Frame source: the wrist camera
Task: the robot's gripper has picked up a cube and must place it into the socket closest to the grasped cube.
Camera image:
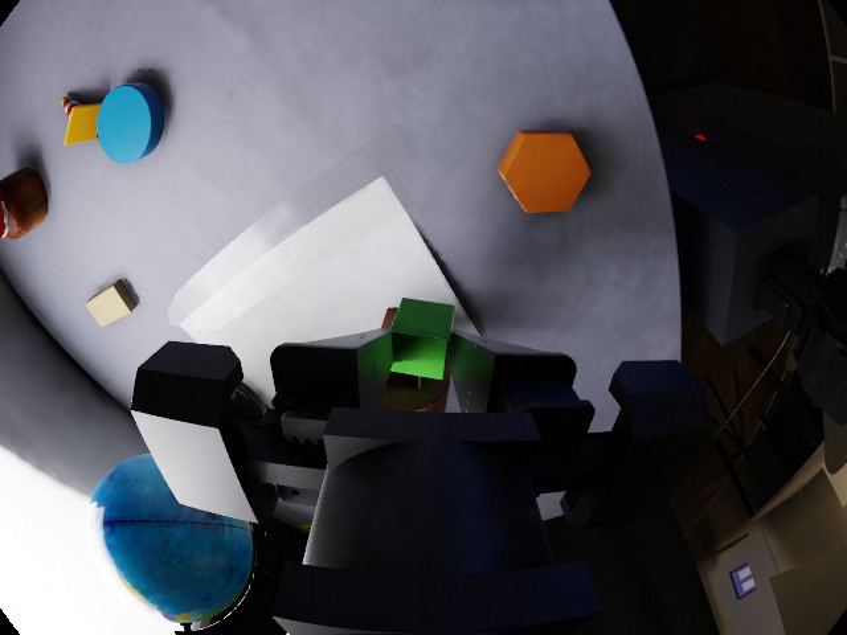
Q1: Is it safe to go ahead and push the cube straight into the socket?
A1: No. Tilt the cube's back end 2 degrees farther from the camera, pivoting on its leading end. Roll it 11 degrees counterclockwise, as seen from its back end. Move the cube 14.6 mm left and 4.2 mm farther from the camera. Then guide it straight in.
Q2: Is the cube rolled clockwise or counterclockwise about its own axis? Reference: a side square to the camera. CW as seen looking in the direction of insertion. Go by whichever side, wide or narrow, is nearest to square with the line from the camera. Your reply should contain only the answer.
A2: Clockwise
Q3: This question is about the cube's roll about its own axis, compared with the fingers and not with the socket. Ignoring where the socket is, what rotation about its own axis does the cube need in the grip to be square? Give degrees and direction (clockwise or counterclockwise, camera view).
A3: 10° counterclockwise
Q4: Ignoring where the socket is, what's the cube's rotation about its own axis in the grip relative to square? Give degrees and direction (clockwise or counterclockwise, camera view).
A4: 10° clockwise
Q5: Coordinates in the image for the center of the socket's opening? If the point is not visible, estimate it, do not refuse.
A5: (393, 367)
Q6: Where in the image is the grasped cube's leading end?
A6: (421, 357)
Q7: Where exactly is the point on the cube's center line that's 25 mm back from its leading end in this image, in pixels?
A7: (423, 320)
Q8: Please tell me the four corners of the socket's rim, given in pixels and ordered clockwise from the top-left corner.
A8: (369, 349), (419, 350), (420, 387), (364, 386)
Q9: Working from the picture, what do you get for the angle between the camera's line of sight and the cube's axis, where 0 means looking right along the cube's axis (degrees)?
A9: 44 degrees
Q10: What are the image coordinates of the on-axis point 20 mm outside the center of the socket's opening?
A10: (393, 340)
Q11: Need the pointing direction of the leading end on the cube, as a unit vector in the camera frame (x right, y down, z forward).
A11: [-0.05, 0.77, 0.63]
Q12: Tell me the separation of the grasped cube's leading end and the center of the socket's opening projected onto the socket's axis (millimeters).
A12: 12.4 mm
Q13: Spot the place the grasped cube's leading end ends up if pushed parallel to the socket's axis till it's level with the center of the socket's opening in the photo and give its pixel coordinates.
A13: (420, 373)
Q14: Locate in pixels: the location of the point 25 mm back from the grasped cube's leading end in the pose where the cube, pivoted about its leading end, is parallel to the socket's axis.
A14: (423, 318)
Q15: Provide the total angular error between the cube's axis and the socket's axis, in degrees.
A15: 2 degrees
